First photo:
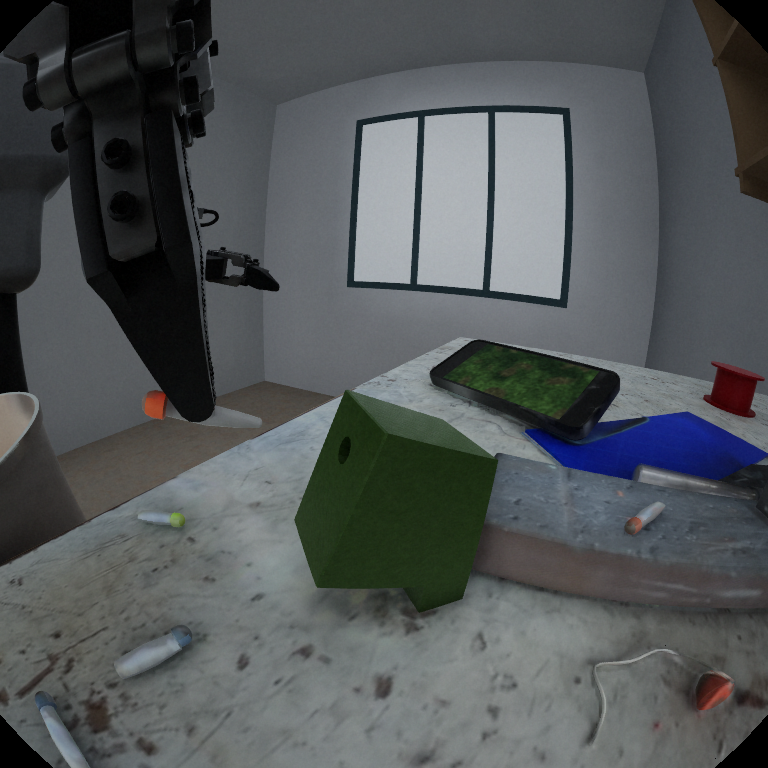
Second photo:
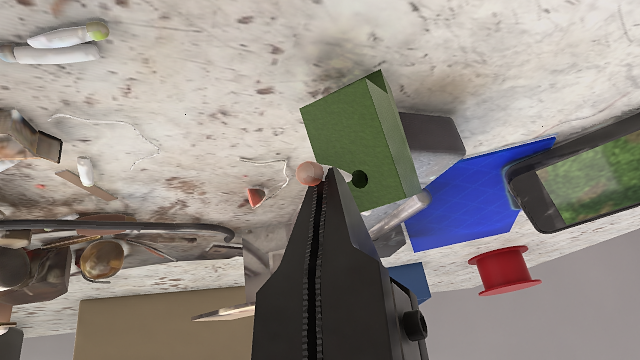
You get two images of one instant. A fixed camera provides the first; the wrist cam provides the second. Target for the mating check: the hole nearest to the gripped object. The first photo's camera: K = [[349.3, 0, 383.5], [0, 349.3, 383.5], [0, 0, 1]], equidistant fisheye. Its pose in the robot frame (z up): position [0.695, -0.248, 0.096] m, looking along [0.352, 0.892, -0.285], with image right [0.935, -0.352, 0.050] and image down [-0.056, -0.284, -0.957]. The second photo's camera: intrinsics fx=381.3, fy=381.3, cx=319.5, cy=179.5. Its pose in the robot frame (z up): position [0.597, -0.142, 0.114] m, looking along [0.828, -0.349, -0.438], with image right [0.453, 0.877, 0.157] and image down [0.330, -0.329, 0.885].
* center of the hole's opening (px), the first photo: (344, 450)
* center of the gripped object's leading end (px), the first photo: (261, 423)
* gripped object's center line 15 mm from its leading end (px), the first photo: (196, 412)
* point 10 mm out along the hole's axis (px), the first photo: (305, 441)
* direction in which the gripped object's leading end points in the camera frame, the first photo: [0.87, 0.18, 0.47]
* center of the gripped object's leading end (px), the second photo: (348, 178)
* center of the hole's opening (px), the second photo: (359, 179)
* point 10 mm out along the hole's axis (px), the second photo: (349, 180)
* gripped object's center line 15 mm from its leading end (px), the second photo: (326, 174)
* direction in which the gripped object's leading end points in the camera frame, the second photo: [0.45, 0.06, 0.89]
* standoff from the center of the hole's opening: 20.3 mm
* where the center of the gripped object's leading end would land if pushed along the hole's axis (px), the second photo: (367, 176)
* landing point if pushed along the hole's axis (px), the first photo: (340, 443)
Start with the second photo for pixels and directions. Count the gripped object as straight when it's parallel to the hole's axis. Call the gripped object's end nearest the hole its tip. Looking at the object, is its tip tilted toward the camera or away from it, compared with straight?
toward
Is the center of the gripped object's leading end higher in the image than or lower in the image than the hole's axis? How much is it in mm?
0.6 mm higher
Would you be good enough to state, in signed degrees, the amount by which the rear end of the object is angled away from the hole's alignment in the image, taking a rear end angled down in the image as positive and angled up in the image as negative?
-5.7°
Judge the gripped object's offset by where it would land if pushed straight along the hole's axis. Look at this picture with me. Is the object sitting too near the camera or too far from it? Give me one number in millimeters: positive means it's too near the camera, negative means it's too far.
+3.2 mm
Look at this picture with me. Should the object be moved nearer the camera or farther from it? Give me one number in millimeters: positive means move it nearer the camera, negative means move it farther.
-3.2 mm
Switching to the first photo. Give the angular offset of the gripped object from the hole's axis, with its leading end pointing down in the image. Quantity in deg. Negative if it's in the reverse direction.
-6.1
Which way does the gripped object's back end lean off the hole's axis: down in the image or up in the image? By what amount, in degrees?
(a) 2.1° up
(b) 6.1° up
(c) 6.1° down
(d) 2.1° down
c
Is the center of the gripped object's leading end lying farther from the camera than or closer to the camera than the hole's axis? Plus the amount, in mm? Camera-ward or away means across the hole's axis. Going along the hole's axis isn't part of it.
2.9 mm farther
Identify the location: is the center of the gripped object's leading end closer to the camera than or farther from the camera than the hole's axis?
farther
